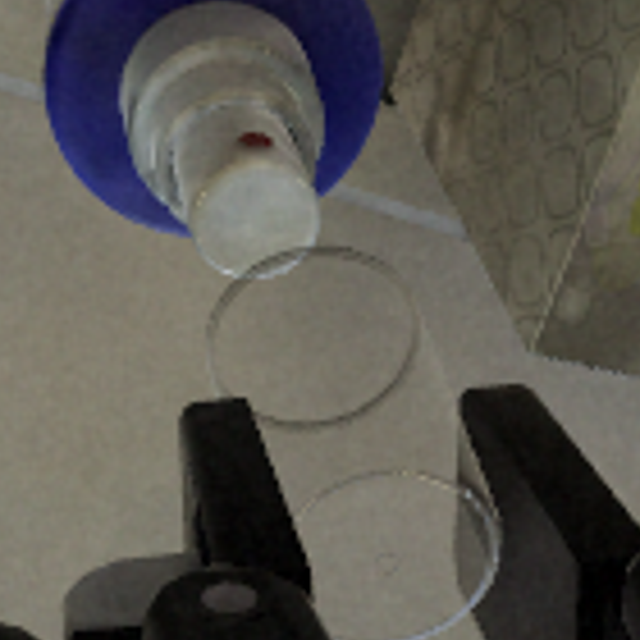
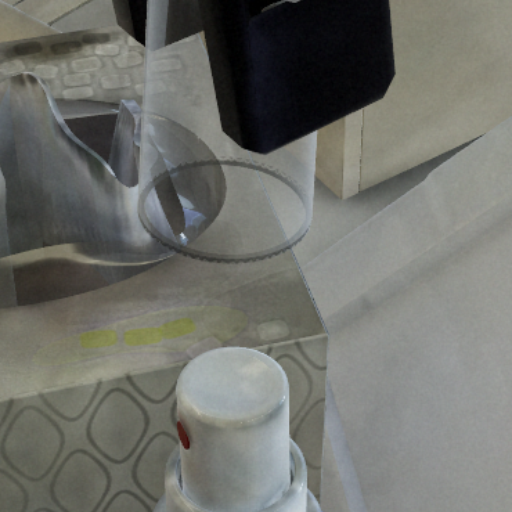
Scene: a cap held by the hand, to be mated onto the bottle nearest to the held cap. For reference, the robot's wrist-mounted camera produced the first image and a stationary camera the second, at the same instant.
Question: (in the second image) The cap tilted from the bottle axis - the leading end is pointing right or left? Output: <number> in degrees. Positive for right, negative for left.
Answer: -4

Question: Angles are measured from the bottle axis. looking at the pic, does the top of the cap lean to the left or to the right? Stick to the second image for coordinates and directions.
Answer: right

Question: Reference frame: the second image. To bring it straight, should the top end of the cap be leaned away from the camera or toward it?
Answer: Lean it 5 degrees toward the camera.

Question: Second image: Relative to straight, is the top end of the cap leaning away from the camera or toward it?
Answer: It leans 5 degrees away from the camera.
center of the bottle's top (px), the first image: x=255, y=222
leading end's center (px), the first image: x=312, y=339
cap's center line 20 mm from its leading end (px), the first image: x=349, y=450
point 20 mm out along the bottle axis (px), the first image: x=276, y=291
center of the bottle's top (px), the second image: x=232, y=382
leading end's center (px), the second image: x=225, y=210
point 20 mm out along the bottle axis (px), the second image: x=228, y=279
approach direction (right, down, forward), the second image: [-0.04, 0.70, 0.72]
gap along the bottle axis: 29.6 mm
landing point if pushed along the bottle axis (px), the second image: x=230, y=368
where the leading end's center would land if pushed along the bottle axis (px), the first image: x=277, y=231

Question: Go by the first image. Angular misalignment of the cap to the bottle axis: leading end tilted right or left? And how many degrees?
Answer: 0°

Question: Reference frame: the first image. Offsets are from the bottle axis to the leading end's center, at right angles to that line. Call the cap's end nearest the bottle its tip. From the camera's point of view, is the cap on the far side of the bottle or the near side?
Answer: The far side

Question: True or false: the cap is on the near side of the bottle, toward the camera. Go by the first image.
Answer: False

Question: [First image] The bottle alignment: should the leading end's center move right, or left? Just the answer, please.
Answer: left

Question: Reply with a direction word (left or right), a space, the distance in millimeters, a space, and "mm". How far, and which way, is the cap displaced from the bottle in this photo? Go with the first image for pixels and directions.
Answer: right 2.2 mm
